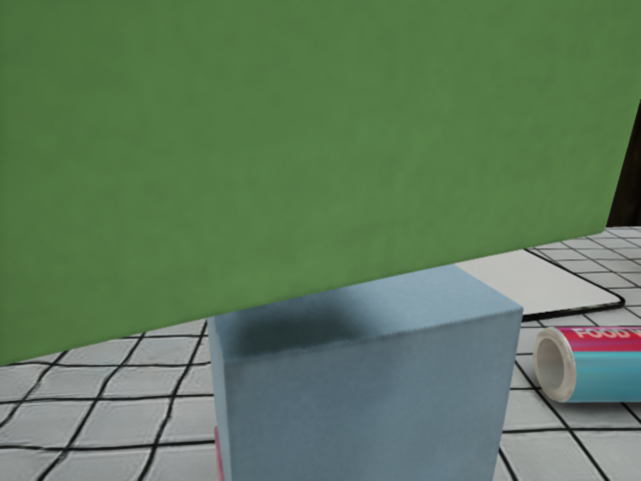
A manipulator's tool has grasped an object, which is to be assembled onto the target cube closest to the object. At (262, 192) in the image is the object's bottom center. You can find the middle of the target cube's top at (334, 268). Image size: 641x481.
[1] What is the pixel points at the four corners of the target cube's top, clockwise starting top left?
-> (196, 240), (387, 222), (530, 307), (220, 365)
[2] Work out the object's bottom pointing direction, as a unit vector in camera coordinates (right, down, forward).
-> [0.05, 0.89, 0.46]
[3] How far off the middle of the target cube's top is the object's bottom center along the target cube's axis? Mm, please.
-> 30.7 mm
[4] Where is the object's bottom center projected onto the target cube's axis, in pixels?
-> (336, 159)
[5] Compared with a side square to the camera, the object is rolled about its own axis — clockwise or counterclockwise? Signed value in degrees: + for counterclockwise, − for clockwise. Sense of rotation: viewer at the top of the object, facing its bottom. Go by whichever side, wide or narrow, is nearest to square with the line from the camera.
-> 7.6
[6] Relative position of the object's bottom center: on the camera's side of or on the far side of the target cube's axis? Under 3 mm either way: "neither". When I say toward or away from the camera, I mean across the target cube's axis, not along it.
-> camera's side
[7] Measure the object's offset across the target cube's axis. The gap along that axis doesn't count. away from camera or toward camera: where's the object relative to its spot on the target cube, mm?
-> toward camera, 38.8 mm
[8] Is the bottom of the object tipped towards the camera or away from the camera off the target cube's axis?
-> away
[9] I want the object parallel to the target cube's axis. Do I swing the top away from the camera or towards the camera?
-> away
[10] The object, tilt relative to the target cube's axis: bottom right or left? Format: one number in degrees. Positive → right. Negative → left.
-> 3.8
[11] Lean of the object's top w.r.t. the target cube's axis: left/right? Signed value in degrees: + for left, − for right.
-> 3.8
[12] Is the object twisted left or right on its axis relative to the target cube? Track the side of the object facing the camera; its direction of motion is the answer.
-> left
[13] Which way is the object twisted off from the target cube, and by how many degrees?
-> Clockwise, 2.0°
